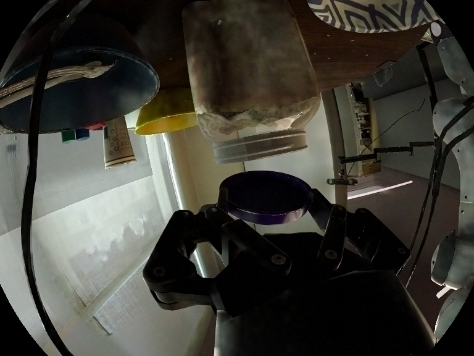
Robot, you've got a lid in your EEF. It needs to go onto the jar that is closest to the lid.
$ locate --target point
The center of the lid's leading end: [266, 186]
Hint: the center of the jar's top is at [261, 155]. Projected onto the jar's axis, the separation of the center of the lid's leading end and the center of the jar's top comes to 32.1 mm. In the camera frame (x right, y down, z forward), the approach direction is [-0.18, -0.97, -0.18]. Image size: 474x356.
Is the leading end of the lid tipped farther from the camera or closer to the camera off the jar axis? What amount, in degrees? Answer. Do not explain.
closer, 11°
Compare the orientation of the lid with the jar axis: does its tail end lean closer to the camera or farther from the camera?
farther
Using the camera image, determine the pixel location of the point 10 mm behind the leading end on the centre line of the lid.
[266, 195]
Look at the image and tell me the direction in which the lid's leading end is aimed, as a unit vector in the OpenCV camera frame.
[0.00, -0.92, -0.38]
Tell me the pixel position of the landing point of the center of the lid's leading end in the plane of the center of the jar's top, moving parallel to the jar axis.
[261, 154]
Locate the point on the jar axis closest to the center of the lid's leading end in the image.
[266, 187]
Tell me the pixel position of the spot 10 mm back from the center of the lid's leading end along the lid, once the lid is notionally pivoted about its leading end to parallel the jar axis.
[268, 196]
